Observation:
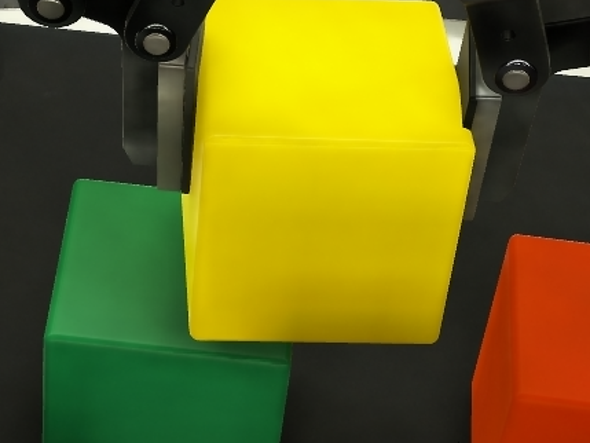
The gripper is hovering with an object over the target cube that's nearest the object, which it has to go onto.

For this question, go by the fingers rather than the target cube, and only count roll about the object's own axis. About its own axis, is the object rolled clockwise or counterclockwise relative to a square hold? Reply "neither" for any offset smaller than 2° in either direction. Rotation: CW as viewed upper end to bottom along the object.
counterclockwise
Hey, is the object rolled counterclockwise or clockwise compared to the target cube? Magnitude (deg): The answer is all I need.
7° counterclockwise
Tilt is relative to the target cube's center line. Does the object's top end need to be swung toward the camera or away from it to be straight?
The top end needs to be swung toward the camera.
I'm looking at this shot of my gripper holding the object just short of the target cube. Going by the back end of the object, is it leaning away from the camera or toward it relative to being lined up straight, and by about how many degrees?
Away from the camera, 3°
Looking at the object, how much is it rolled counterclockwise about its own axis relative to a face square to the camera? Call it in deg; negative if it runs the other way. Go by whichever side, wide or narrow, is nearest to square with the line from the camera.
+10
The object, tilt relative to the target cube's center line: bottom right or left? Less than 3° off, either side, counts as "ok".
ok
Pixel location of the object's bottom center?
(304, 263)
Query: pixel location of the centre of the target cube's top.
(177, 265)
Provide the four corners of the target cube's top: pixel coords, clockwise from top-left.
(74, 174), (301, 198), (291, 365), (41, 338)
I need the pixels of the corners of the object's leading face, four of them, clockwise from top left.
(180, 185), (406, 190), (438, 348), (189, 344)
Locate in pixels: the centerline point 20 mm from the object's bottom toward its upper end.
(313, 187)
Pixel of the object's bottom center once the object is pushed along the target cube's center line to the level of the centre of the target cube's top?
(301, 278)
